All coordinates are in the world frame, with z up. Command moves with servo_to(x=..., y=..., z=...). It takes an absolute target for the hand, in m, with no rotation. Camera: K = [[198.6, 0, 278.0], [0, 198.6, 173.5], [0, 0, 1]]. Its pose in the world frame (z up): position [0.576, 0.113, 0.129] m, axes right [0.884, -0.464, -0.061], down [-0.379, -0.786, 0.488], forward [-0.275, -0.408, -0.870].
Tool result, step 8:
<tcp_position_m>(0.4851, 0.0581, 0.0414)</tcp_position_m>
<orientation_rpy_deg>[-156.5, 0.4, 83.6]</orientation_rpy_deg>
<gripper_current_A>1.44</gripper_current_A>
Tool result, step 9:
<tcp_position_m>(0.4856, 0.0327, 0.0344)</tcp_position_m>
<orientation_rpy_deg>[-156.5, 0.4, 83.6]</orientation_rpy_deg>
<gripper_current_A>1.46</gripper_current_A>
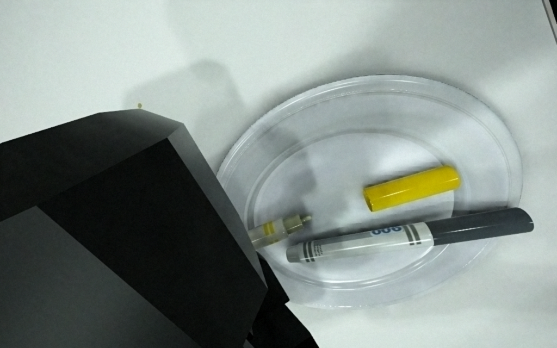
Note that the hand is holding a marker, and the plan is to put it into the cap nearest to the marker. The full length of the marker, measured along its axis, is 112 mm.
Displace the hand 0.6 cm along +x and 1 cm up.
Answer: servo_to(x=0.4916, y=0.0327, z=0.0444)

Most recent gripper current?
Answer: 1.46 A

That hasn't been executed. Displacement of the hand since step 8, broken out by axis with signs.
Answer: (0.0005, -0.0254, -0.0070)
